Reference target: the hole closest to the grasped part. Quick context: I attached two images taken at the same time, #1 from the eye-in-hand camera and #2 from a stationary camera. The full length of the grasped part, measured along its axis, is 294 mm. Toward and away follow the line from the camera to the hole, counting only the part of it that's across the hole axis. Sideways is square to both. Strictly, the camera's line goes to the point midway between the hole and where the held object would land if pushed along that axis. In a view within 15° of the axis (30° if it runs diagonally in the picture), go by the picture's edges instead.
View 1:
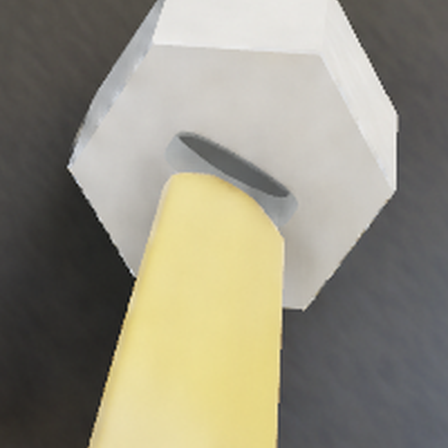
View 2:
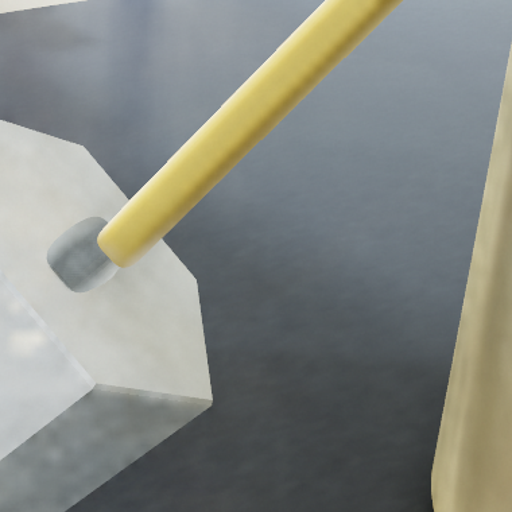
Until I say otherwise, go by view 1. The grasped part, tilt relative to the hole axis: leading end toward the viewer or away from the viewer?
away
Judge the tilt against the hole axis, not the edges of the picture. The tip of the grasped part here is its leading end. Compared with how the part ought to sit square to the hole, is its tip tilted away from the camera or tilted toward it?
Away from the camera
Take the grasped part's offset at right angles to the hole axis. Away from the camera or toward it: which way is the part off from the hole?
away
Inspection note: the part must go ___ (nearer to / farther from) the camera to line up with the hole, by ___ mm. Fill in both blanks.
Nearer to, 1.8 mm
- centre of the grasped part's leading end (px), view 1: (225, 202)
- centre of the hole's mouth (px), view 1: (231, 180)
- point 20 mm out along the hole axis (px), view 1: (219, 239)
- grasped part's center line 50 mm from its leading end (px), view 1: (194, 352)
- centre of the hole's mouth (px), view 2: (89, 253)
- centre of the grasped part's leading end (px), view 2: (122, 243)
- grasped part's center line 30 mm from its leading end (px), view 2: (296, 80)
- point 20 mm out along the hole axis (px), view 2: (204, 156)
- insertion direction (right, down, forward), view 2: [-0.62, 0.54, 0.56]
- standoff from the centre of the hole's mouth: 4.2 mm
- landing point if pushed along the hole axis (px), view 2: (99, 262)
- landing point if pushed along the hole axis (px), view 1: (228, 190)
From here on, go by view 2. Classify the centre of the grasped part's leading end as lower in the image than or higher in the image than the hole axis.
lower
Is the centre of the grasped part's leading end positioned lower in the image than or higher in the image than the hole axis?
lower
